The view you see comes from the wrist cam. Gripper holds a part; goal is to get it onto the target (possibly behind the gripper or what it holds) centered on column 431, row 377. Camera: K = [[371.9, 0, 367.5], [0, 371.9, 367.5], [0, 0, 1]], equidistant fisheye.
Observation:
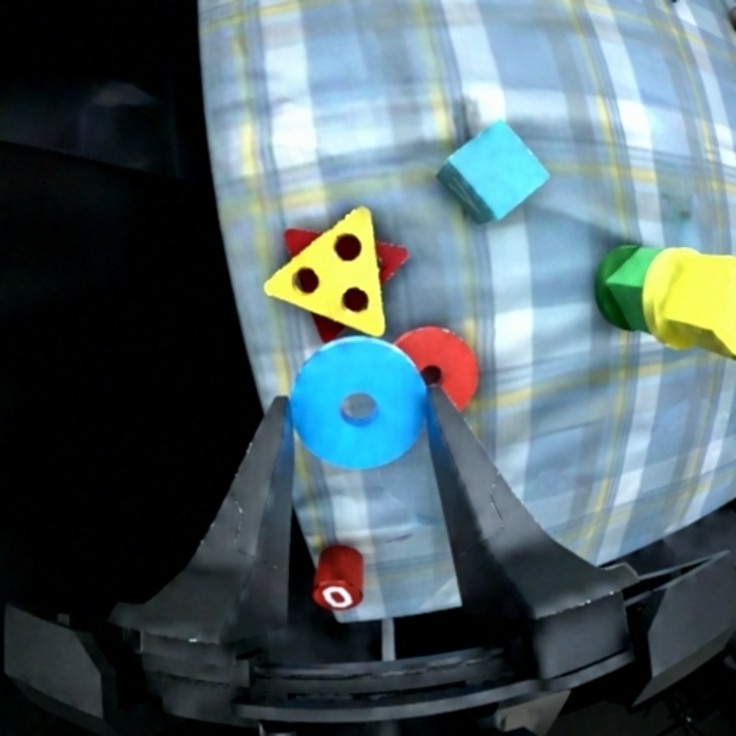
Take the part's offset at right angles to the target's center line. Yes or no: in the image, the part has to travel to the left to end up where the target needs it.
No

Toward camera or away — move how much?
12.1 mm away from the camera.

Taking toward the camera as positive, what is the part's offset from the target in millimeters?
12.1 mm

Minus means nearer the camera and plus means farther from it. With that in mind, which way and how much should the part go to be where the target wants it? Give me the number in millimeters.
+12.1 mm
